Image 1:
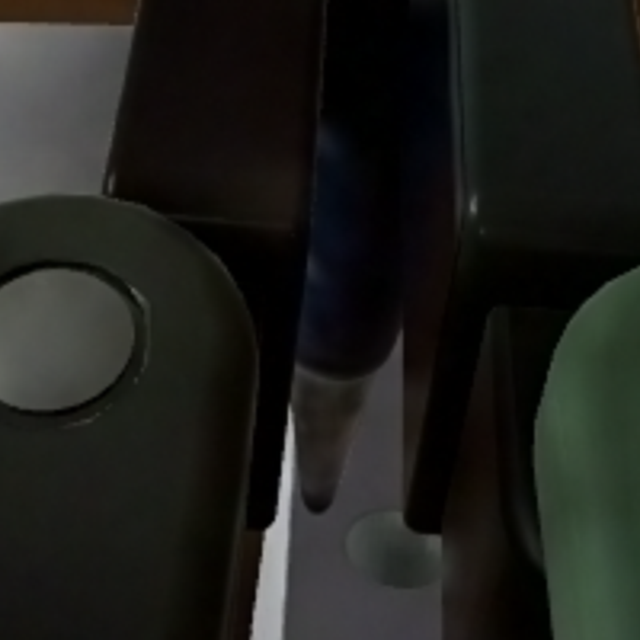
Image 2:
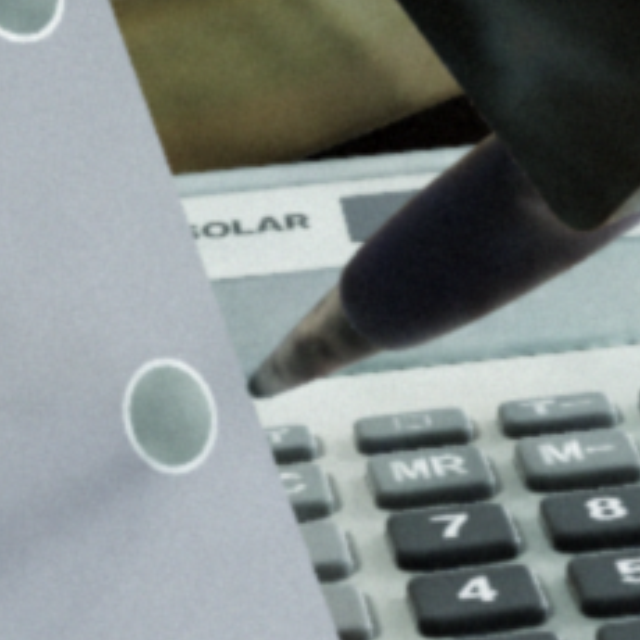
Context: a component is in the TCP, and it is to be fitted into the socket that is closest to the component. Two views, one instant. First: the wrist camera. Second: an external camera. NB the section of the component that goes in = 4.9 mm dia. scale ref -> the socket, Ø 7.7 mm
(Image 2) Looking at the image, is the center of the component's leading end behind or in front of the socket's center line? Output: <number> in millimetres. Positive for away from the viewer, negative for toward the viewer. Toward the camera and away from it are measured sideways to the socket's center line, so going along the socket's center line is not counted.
6.4
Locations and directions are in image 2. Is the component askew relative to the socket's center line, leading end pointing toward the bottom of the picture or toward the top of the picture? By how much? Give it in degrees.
Down, 12.5°
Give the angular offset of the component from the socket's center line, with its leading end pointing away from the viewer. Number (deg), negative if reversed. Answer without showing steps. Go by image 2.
1.0
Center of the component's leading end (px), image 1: [316, 507]
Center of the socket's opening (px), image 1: [399, 548]
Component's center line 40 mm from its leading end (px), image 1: [372, 65]
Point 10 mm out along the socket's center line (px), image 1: [415, 433]
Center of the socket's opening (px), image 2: [170, 415]
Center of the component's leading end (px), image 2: [253, 390]
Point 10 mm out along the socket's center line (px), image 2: [251, 393]
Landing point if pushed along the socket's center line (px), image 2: [233, 395]
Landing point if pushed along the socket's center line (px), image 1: [312, 535]
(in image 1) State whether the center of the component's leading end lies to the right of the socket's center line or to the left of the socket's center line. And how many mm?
Left, 6.4 mm
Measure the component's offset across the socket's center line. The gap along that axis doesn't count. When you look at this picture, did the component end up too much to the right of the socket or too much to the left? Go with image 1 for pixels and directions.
left
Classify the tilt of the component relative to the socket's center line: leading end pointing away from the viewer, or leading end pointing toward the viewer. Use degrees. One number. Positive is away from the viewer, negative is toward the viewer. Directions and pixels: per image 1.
12.5
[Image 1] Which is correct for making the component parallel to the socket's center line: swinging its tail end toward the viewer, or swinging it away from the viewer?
Away
